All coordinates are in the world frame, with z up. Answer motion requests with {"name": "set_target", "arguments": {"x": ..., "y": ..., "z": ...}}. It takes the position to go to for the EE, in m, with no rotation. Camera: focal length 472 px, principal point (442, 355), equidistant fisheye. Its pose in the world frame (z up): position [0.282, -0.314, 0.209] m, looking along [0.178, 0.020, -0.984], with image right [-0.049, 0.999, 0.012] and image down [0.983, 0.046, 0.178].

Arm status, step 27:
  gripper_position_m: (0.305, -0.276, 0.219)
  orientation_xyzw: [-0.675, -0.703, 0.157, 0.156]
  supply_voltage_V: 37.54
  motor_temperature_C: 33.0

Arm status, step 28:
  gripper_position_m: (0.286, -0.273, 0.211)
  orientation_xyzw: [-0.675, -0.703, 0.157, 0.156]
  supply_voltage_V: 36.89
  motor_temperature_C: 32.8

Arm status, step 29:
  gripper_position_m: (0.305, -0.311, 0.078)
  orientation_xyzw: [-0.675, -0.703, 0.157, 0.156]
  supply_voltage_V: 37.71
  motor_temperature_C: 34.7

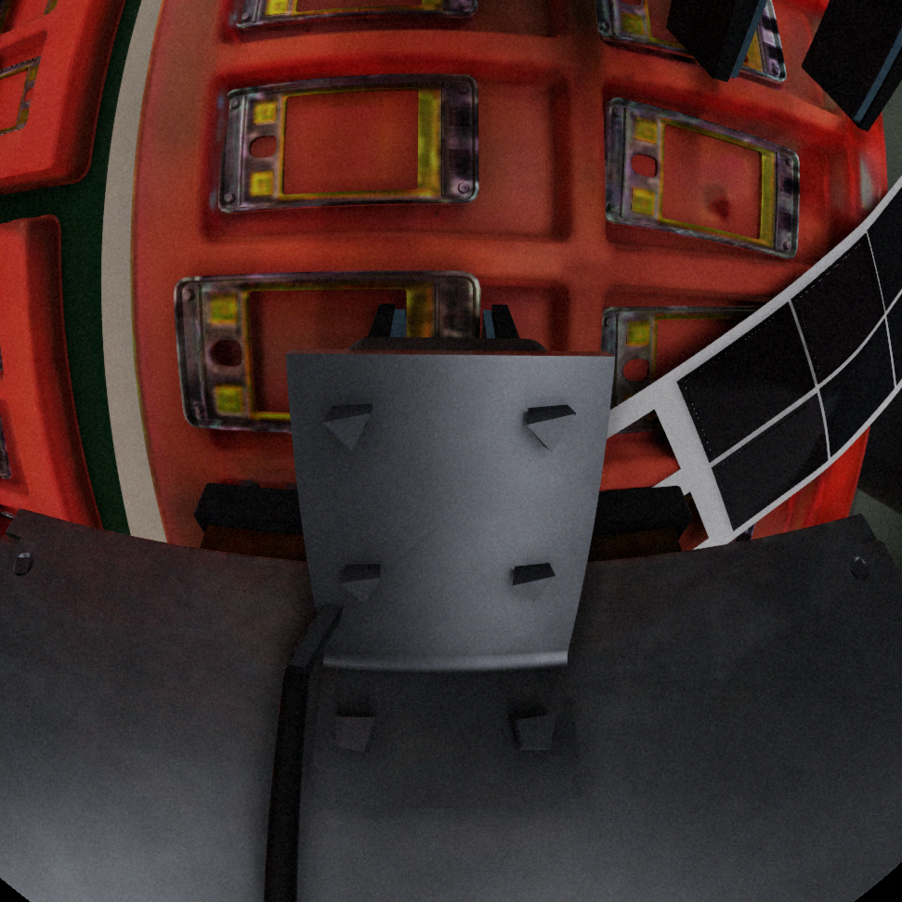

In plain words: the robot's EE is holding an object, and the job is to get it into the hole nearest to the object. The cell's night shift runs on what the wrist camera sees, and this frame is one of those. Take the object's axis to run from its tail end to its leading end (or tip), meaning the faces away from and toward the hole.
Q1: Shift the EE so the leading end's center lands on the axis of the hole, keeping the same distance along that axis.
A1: {"name": "set_target", "arguments": {"x": 0.313, "y": -0.295, "z": 0.078}}

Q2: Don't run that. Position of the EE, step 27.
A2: (0.305, -0.276, 0.219)

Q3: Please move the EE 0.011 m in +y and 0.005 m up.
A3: {"name": "set_target", "arguments": {"x": 0.305, "y": -0.300, "z": 0.083}}

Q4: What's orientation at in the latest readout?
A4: [-0.675, -0.703, 0.157, 0.156]
